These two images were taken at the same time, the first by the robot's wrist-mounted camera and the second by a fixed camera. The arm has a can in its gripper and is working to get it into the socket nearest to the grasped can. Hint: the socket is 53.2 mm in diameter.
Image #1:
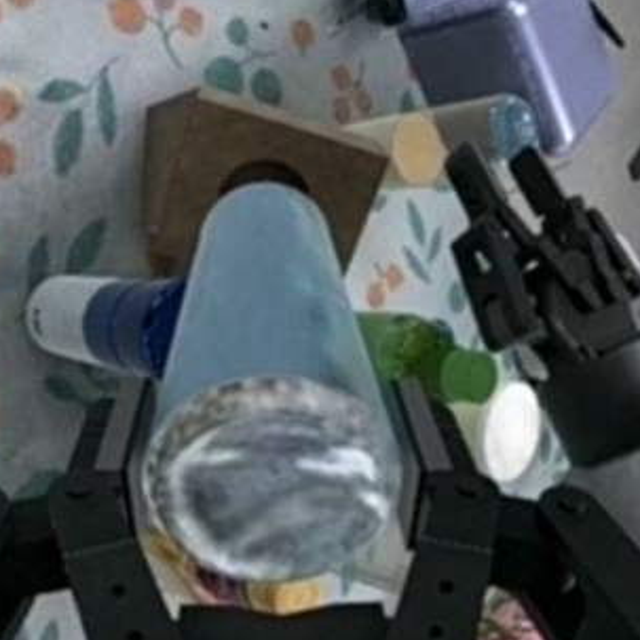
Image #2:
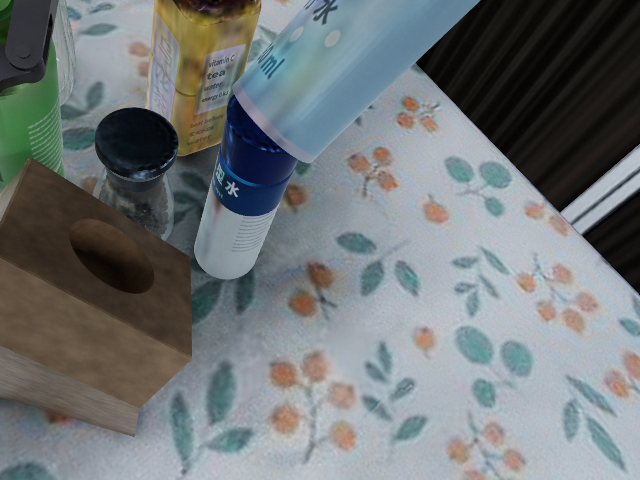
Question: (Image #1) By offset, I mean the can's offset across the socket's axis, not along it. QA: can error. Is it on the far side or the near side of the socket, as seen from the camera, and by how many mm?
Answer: Near side, 20.5 mm

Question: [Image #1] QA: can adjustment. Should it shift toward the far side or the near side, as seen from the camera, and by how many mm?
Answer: Far side, 20.5 mm

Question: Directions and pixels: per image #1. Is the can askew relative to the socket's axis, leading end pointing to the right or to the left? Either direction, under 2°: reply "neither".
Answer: neither
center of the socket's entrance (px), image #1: (263,205)
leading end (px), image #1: (265,245)
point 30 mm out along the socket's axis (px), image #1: (264,222)
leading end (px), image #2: (273,123)
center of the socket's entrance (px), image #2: (113,255)
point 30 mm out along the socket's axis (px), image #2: (147,218)
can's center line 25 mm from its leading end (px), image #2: (310,85)
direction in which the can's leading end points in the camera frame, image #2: [-0.70, 0.65, 0.29]
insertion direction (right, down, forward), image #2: [-0.70, 0.65, 0.29]
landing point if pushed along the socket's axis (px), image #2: (121,283)
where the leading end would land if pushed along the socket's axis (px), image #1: (262,169)
